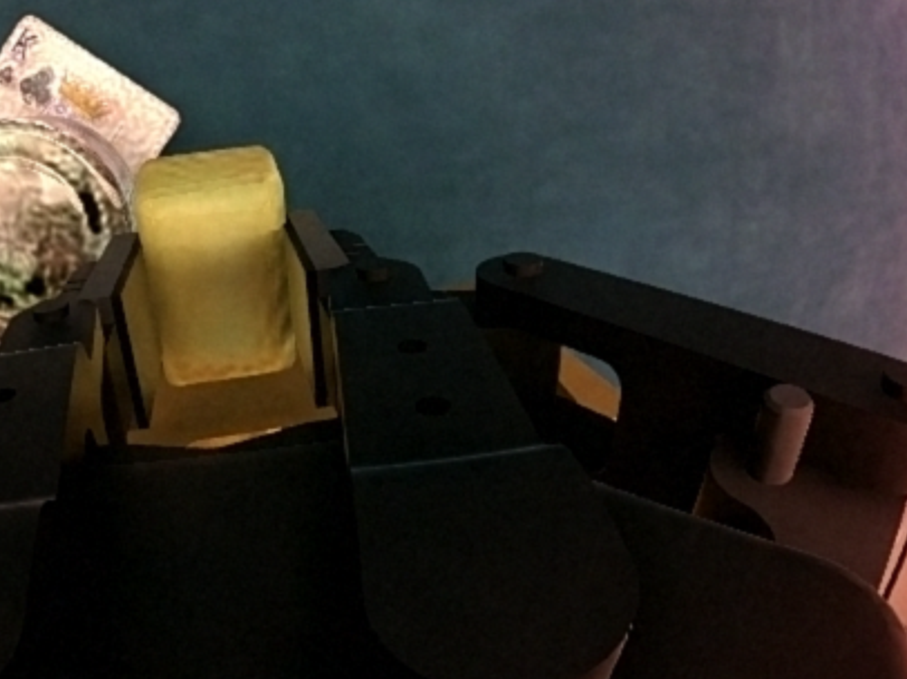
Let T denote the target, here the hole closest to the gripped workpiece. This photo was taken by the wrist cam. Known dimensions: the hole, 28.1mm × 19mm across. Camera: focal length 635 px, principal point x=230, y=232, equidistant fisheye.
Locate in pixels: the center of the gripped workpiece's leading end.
x=232, y=362

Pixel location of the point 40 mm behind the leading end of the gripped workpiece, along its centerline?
x=205, y=176

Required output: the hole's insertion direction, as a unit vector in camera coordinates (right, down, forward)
[0.14, 0.96, 0.23]

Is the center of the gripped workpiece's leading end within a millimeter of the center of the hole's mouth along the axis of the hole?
No

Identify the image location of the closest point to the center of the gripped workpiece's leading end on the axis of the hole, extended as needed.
x=237, y=388

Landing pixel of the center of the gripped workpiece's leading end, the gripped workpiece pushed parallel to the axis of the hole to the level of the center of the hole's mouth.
x=242, y=428

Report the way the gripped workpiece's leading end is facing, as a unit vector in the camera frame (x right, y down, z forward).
[0.12, 0.91, 0.39]

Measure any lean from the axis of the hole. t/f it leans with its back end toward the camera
true

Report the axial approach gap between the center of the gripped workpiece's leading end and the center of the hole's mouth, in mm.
16 mm

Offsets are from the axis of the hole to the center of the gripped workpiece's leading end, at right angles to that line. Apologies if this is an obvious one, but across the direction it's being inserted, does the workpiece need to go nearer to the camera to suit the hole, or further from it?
nearer

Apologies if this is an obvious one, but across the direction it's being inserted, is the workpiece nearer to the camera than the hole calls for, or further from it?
further

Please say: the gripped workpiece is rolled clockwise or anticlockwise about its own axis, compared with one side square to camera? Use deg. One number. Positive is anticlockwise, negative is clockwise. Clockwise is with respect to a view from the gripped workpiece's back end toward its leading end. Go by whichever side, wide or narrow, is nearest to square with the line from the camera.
-1

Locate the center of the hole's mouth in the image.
x=248, y=458
